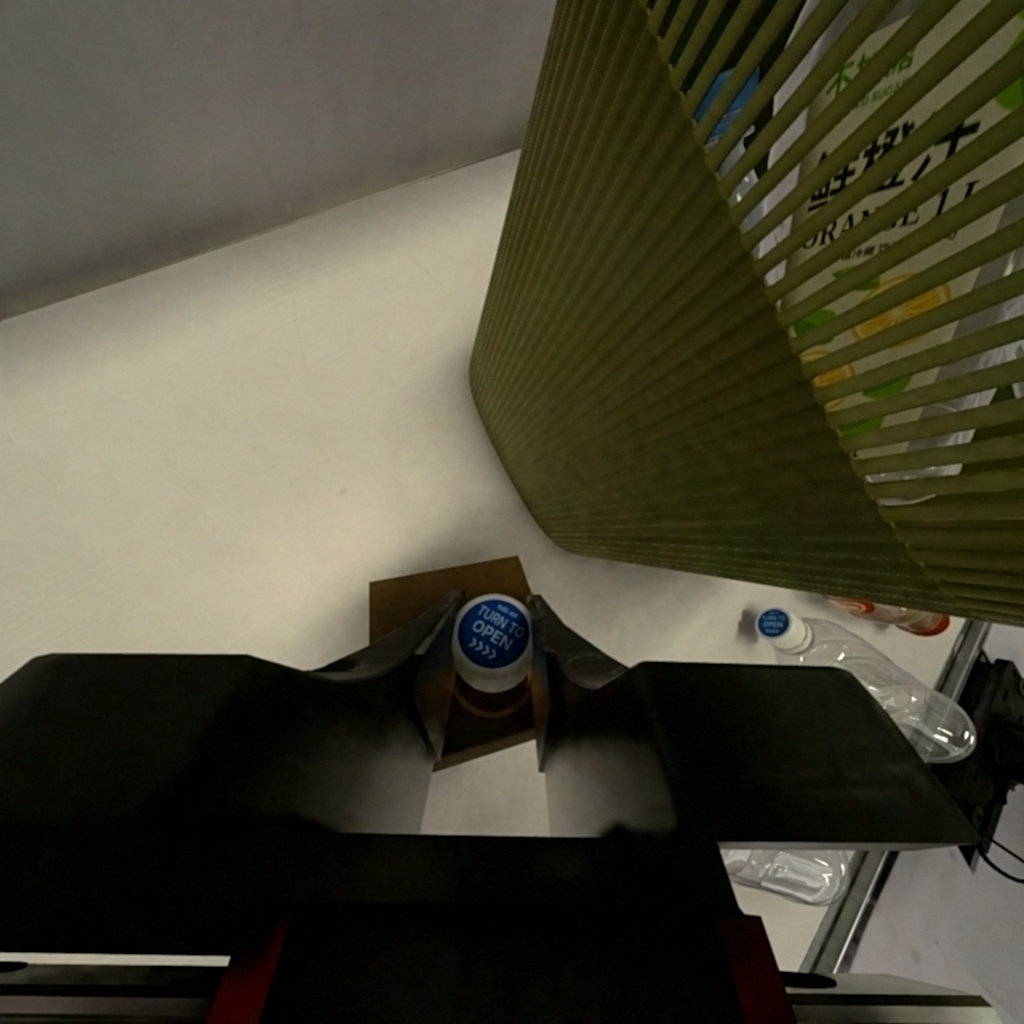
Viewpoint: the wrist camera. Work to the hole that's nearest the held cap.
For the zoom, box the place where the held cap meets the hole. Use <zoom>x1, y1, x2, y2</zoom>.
<zoom>400, 550, 590, 740</zoom>
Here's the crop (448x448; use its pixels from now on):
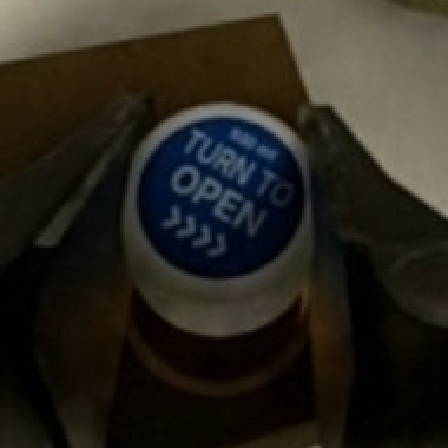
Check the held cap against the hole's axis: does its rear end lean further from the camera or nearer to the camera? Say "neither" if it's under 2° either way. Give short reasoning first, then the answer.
If it were straight, the held cap would be seen about 22° from end-on
It's seen about 22° from end-on
Its rear end leans 22 - 22 = 0°
Answer: neither
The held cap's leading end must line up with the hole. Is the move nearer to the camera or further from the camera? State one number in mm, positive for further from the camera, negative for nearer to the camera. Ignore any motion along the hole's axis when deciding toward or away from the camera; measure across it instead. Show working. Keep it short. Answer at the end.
Leading end at [222, 232], hole at [219, 279]
Gap along the axis ≈ 22.2 mm
Pushed straight in, it lands at [215, 282]
Its miss has a component of 2.9 px nearer to the camera
Scale that way ≈ 5.77 px/mm
Offset = 2.9 / 5.77 = 0.5 mm
Answer: 0.5
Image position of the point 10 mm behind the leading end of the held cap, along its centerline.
[221, 205]
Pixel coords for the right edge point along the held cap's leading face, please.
[317, 242]
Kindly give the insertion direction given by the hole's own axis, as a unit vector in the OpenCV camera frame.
[-0.09, 0.69, 0.72]
